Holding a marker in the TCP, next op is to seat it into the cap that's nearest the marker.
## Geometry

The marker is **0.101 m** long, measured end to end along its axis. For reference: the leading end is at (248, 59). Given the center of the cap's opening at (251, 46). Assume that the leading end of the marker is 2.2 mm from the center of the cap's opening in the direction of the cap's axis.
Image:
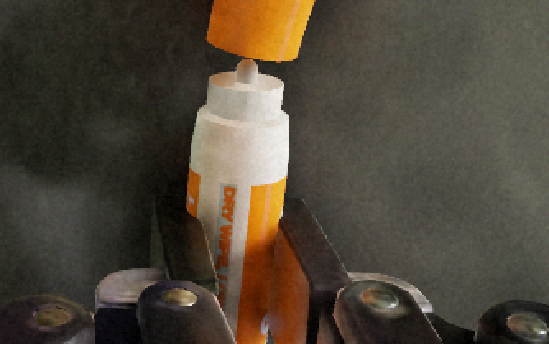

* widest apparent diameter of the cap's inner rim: 83 px
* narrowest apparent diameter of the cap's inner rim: 20 px
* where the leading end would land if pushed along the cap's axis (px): (251, 46)
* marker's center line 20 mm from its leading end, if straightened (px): (222, 164)

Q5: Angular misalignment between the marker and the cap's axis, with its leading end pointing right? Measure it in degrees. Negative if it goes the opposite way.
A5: -7.9

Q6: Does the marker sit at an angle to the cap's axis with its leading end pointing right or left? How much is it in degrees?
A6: 7.9 deg left
